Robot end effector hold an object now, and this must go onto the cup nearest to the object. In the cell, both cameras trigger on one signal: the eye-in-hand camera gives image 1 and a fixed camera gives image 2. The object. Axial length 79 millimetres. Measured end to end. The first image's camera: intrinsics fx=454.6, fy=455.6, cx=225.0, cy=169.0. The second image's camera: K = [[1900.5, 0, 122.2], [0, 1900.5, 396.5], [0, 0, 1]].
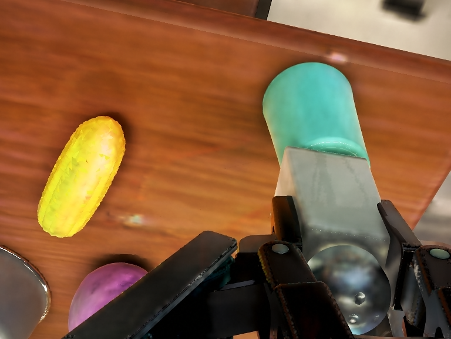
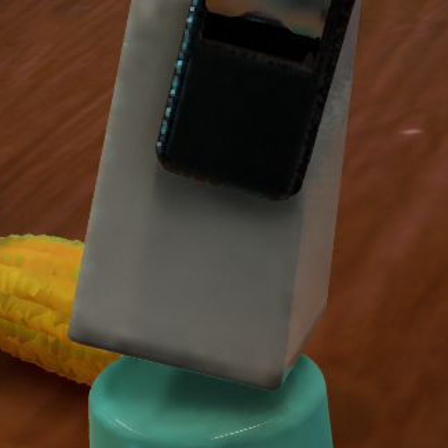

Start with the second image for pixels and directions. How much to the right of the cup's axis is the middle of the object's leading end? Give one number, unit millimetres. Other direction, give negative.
0
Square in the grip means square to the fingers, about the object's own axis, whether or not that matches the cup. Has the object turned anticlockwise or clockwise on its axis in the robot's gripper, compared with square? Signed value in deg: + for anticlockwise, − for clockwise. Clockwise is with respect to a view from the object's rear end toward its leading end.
-8
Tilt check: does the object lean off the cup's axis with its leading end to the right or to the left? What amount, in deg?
12° left
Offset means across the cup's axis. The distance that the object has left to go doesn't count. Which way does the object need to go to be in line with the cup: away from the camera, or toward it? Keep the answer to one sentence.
It needs to go toward the camera.
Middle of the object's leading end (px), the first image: x=316, y=187
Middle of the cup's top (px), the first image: x=327, y=175
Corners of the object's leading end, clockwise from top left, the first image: x=285, y=144, x=367, y=157, x=346, y=227, x=269, y=215
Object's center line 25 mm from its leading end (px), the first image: x=325, y=217
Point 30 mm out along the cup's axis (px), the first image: x=340, y=222
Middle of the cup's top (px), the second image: x=205, y=380
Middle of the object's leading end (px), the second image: x=199, y=329
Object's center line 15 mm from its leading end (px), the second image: x=212, y=243
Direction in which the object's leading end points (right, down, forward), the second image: [-0.12, 0.89, 0.44]
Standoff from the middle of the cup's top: 7 mm
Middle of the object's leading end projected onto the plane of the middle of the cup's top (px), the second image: x=202, y=365
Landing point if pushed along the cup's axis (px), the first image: x=314, y=178
